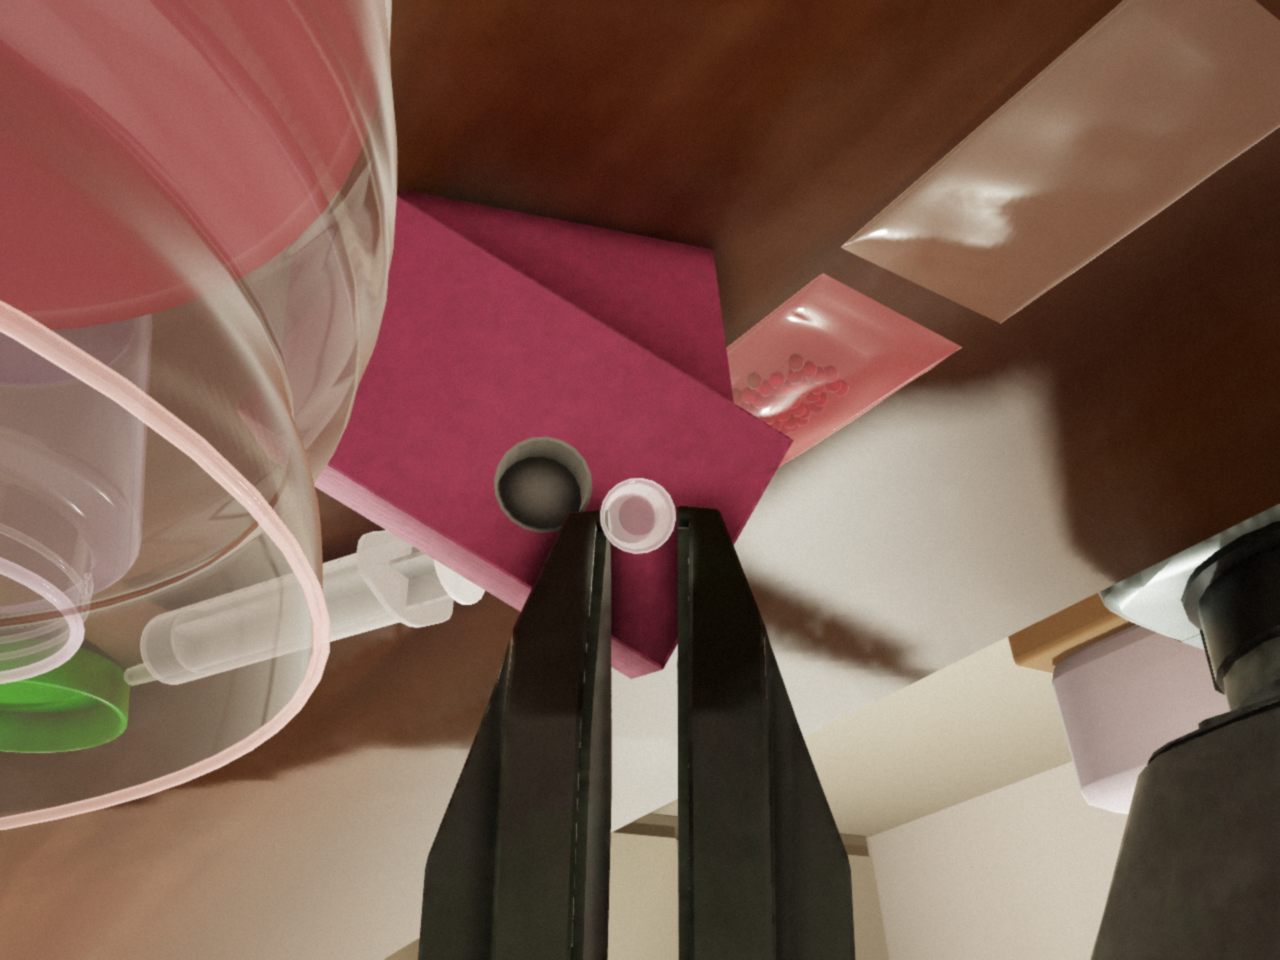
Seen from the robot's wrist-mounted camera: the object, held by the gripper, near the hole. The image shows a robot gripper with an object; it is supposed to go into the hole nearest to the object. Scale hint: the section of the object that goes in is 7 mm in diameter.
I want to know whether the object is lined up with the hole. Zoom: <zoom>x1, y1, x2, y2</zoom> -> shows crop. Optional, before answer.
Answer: <zoom>350, 330, 800, 780</zoom>
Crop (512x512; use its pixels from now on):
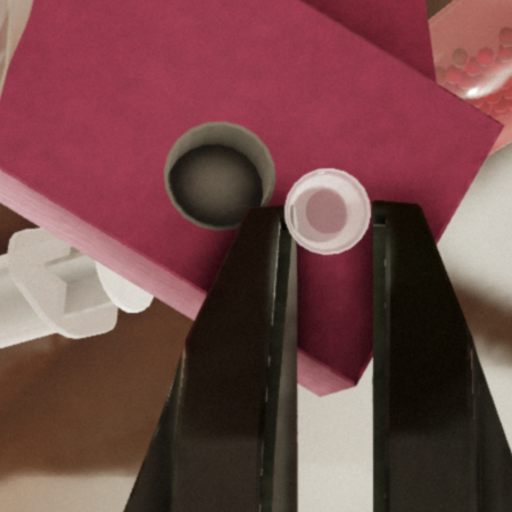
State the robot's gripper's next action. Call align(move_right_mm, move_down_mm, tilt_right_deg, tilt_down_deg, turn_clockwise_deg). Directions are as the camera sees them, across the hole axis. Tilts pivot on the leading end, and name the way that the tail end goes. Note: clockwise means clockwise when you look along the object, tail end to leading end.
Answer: align(-10.6, -4.3, 5, -9, 0)
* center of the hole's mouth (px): [220, 175]
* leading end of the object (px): [319, 214]
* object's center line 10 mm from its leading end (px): [325, 212]
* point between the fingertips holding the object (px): [327, 200]
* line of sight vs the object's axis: 3.7 degrees
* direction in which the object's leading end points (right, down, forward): [-0.07, 0.06, 1.00]
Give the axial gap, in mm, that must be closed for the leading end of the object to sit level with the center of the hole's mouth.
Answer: Can't tell exactly from nearly end-on: roughly 0 to 11 mm. A look from the side would settle it.
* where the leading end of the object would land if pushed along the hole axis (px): [317, 217]
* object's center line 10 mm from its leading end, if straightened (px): [333, 196]
